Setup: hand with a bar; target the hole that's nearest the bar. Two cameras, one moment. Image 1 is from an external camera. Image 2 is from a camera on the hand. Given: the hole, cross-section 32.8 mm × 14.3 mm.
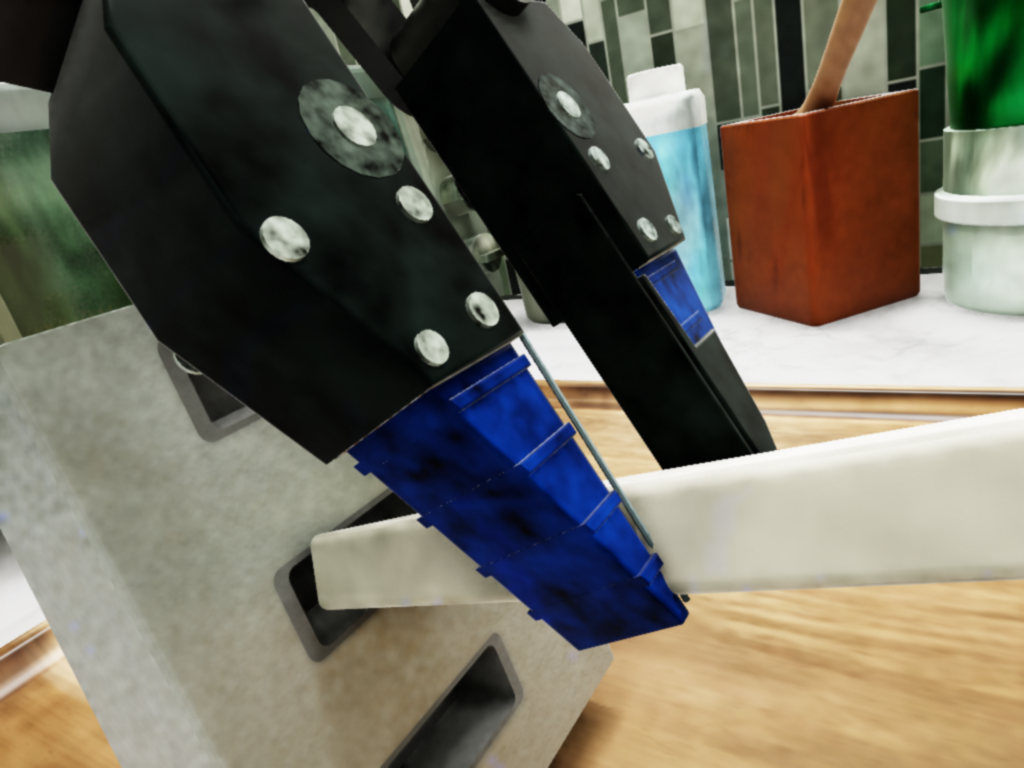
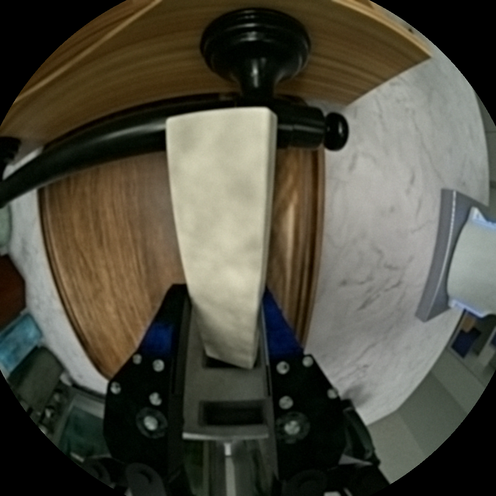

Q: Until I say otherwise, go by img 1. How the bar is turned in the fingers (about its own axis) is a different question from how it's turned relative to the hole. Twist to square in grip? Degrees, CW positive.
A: -20.5°
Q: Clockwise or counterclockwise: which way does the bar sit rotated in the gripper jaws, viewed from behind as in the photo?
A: Clockwise
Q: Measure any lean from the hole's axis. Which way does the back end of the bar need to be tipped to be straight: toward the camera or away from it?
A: The back end needs to be tipped away from the camera.
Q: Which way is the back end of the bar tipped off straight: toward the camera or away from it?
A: The back end is tipped toward the camera.
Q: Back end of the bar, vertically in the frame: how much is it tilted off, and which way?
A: 3.2°, up
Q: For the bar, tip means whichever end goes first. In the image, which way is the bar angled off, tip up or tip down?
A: Tip down
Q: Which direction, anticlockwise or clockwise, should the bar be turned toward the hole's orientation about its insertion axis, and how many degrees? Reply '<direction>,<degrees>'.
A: anticlockwise,21.6
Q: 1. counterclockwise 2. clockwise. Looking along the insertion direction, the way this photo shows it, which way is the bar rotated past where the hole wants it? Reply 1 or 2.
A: 2
